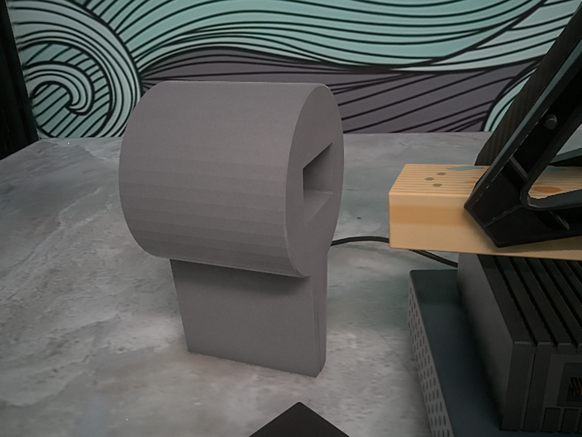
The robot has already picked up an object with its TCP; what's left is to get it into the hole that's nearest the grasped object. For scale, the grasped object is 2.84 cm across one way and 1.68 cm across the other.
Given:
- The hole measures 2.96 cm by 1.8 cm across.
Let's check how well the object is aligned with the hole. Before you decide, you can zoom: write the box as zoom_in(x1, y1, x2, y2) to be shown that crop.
zoom_in(250, 90, 520, 360)
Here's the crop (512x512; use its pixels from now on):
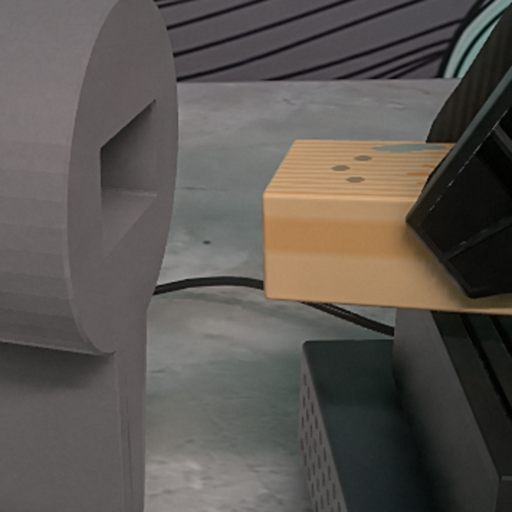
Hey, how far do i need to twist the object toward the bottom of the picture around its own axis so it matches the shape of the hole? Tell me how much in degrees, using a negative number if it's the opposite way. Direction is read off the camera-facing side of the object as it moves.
1
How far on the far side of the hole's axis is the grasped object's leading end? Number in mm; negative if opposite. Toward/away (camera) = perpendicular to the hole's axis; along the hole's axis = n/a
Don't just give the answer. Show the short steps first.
Leading end at (279, 215), hole at (131, 174)
Gap along the axis ≈ 24.5 mm
Pushed straight in, it lands at (130, 201)
Its miss has a component of 2.1 px to the far side
Scale that way ≈ 1.78 px/mm
Offset = 2.1 / 1.78 = 1.2 mm
Final answer: 1.2
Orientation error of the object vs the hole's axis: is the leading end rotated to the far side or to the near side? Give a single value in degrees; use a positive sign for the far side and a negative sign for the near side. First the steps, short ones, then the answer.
Leading end at (279, 215)
10 mm back along its center line: (344, 217)
If it were straight, that would be at (344, 221)
The difference has a component of 0.1 px to the near side
At about 0.65 px/mm, that's 0.1 / 0.65 = 0.2 mm
Its back end leans asin(0.2 / 10) = 1° that way, so its leading end points to the far side
Final answer: 1
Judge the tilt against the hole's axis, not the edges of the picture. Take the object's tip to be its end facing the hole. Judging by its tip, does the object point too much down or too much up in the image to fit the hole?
down
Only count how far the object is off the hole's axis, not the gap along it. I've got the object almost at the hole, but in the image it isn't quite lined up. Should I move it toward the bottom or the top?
top
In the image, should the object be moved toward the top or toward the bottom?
Top
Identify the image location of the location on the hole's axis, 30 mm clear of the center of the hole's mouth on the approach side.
(316, 189)
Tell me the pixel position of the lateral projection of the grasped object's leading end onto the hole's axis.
(280, 186)
